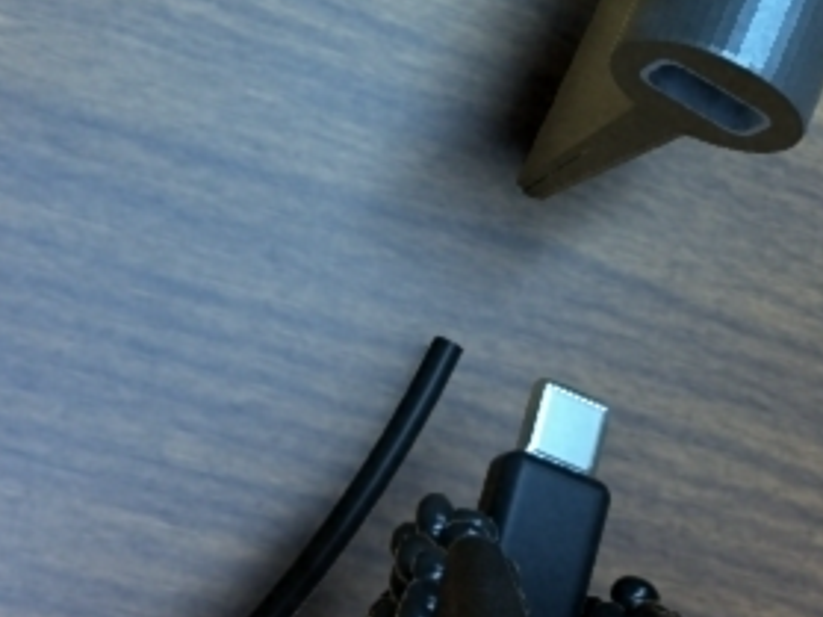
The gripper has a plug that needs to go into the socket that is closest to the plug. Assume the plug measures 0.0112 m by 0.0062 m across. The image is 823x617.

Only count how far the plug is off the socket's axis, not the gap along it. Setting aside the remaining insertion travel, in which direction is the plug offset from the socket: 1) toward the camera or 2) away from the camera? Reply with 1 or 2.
1
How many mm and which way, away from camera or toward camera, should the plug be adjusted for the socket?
1.8 mm away from the camera.
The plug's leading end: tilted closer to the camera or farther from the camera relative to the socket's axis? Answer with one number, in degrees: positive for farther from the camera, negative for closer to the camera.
1.9
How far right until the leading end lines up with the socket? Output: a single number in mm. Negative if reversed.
0.4
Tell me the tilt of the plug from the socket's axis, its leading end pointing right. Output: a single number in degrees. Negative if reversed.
-7.8
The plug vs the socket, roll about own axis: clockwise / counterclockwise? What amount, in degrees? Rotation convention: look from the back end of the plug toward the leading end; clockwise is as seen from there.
Clockwise, 2.4°
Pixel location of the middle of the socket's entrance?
(704,98)
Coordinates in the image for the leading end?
(575,390)
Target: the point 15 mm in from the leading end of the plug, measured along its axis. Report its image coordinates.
(532,545)
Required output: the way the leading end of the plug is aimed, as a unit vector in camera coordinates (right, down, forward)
[0.28, -0.86, 0.42]
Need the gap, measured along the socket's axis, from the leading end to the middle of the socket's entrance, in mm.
33.7 mm
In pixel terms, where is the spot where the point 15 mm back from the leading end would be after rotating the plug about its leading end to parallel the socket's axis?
(511,538)
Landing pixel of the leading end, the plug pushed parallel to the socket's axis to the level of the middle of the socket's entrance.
(704,90)
